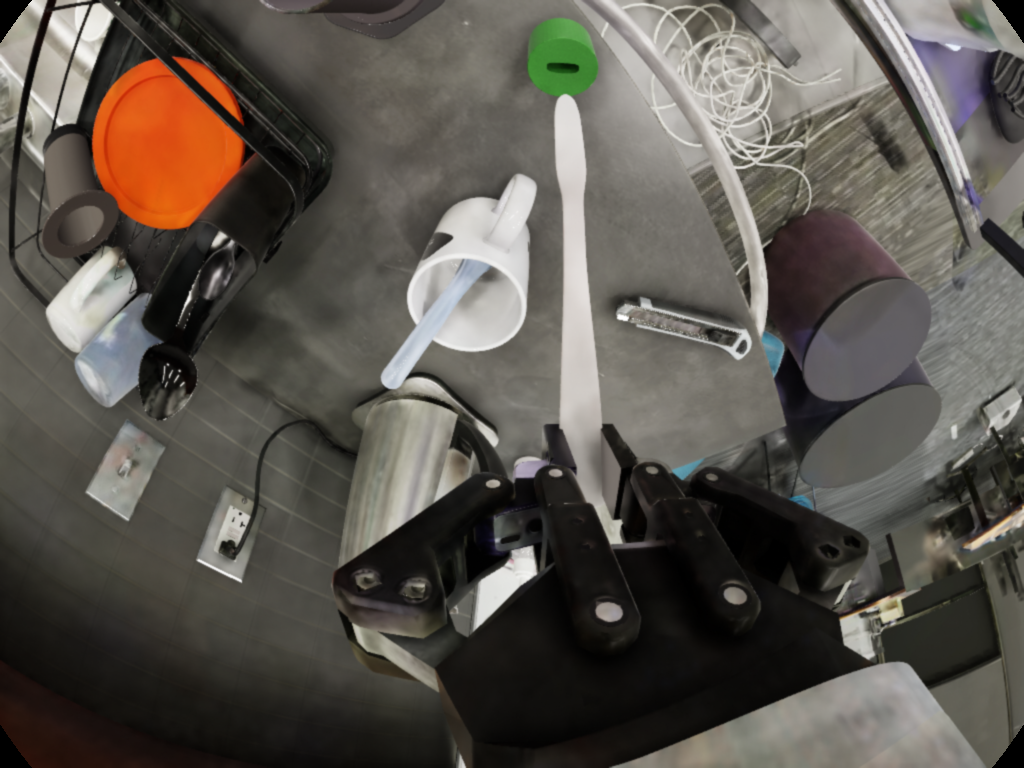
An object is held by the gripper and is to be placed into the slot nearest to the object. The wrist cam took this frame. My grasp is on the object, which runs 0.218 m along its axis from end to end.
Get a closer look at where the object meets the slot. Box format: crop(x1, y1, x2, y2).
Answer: crop(530, 40, 630, 140)
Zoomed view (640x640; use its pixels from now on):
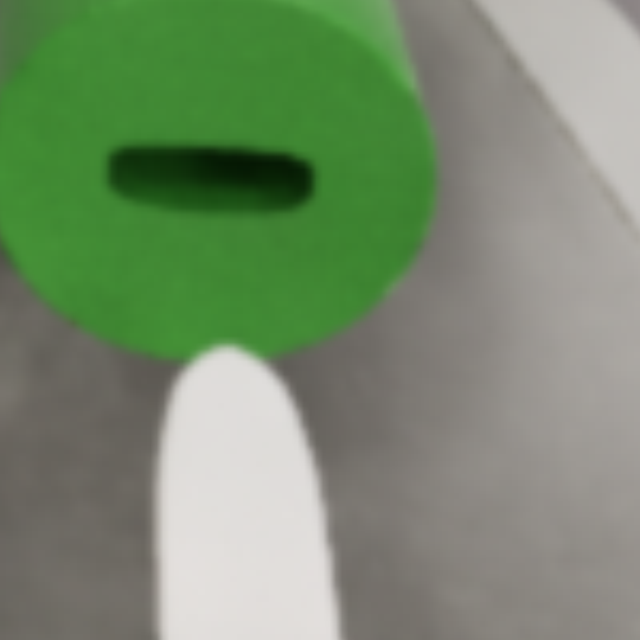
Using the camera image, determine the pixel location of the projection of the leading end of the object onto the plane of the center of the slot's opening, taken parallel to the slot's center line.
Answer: (213, 217)
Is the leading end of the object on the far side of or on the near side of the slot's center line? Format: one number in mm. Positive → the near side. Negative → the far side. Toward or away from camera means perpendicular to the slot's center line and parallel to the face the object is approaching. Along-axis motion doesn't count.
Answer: -4.3
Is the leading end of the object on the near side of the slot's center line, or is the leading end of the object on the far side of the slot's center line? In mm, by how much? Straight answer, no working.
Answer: far side, 4.3 mm
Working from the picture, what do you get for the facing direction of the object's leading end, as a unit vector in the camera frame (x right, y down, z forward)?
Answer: [0.02, -0.97, 0.24]
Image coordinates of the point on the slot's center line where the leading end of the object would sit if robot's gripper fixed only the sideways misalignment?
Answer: (224, 315)
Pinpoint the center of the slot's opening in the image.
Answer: (210, 181)
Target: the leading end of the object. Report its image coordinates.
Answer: (227, 354)
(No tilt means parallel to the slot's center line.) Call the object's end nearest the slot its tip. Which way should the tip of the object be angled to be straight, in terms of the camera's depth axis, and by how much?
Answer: Away from the camera, 10°
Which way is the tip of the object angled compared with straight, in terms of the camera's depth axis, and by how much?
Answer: Toward the camera, 10°
